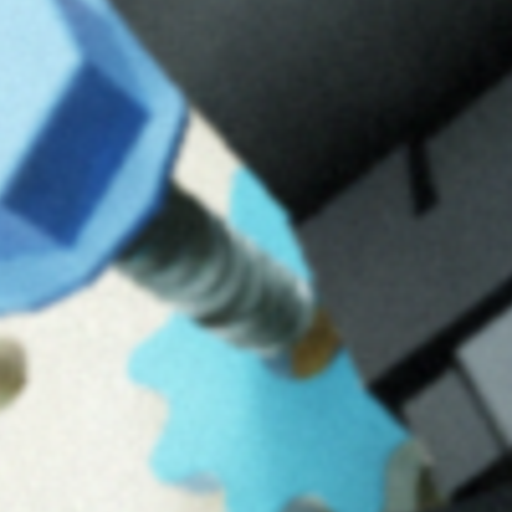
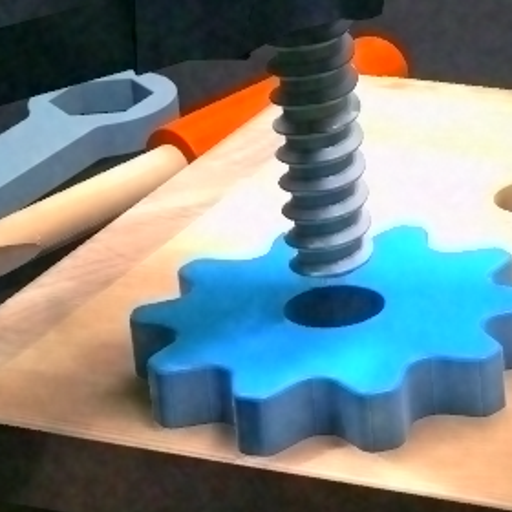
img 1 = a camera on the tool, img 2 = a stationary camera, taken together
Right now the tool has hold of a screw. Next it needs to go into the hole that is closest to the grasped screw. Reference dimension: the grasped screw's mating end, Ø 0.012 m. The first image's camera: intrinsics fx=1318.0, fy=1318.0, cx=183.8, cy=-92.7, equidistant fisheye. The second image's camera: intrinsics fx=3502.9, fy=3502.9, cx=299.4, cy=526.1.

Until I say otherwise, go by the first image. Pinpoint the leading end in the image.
[278, 315]
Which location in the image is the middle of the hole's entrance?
[302, 329]
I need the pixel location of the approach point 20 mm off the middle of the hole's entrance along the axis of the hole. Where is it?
[212, 277]
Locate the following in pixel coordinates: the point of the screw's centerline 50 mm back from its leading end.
[23, 132]
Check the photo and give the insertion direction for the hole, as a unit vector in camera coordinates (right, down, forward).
[0.57, 0.52, 0.63]
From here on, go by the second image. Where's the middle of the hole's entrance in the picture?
[333, 305]
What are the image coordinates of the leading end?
[330, 265]
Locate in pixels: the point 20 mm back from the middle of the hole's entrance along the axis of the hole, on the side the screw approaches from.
[320, 163]
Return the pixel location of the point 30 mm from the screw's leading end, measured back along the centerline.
[309, 53]
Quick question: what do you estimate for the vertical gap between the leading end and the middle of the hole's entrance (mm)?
6 mm
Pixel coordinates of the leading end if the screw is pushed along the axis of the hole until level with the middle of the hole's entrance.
[334, 305]
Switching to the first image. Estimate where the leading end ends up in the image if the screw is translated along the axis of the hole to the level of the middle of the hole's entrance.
[302, 328]
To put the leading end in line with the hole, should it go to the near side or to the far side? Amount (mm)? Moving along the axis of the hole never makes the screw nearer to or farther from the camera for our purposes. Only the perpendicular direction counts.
0 mm
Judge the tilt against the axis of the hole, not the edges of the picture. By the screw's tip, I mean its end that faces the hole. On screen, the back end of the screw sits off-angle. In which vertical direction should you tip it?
Down
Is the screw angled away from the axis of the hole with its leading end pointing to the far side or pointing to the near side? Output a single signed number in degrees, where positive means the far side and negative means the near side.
+2
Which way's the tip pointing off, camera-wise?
Away from the camera.
